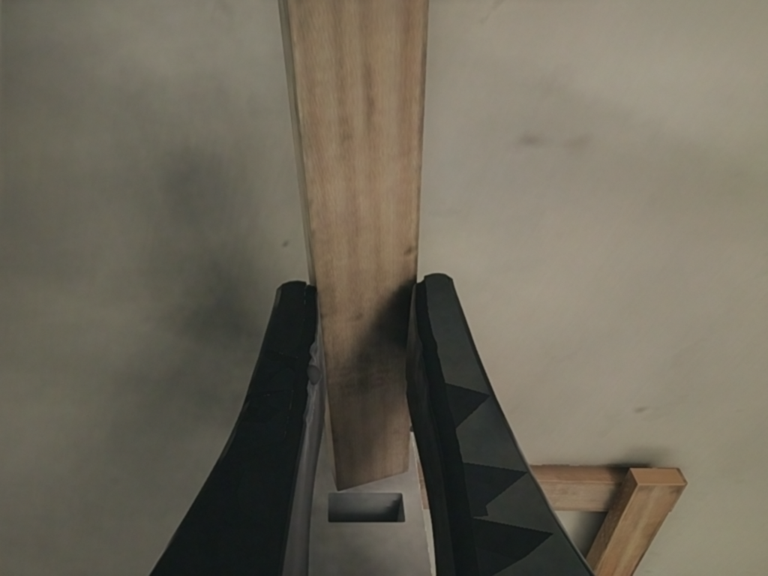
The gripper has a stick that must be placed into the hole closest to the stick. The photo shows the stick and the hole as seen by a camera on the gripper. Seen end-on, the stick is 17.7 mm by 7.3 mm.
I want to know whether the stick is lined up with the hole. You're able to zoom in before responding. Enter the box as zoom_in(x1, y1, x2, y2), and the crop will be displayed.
zoom_in(180, 250, 500, 570)
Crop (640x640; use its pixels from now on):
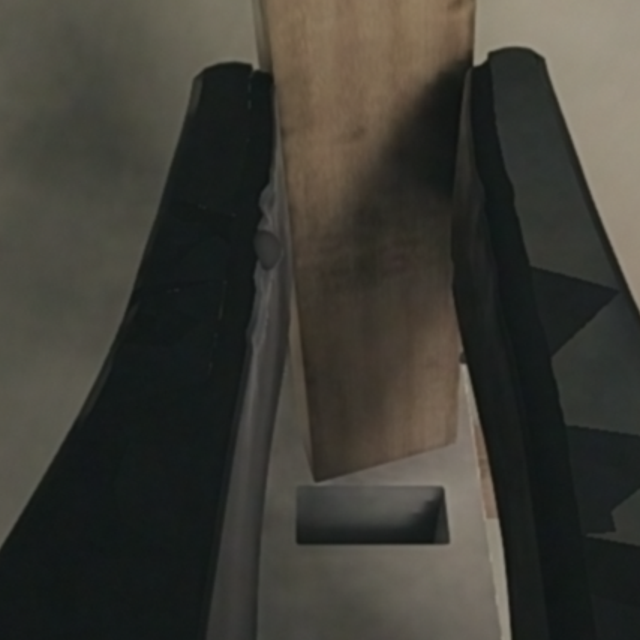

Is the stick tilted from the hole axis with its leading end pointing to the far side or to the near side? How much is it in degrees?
far side, 8°

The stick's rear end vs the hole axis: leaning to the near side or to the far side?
near side

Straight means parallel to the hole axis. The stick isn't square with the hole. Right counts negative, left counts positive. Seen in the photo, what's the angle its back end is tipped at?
5°

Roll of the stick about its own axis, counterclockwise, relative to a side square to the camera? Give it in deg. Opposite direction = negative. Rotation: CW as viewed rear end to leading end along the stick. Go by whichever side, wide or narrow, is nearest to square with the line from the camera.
15

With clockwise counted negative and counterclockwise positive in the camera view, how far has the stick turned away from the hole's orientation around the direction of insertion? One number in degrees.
+14°

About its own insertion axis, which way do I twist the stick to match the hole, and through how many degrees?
Clockwise, through 14 degrees.

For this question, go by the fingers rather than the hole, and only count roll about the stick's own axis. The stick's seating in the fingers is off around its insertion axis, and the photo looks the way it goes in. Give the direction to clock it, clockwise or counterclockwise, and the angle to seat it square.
clockwise, 16°
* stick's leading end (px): x=378, y=439
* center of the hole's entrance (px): x=372, y=514
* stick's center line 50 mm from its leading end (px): x=368, y=140
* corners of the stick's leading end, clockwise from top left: x=299, y=433, x=438, y=394, x=458, y=444, x=314, y=486
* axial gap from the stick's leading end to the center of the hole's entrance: 14.3 mm
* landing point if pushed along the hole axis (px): x=368, y=514
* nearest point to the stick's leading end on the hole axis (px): x=382, y=439
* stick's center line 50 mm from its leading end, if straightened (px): x=422, y=97
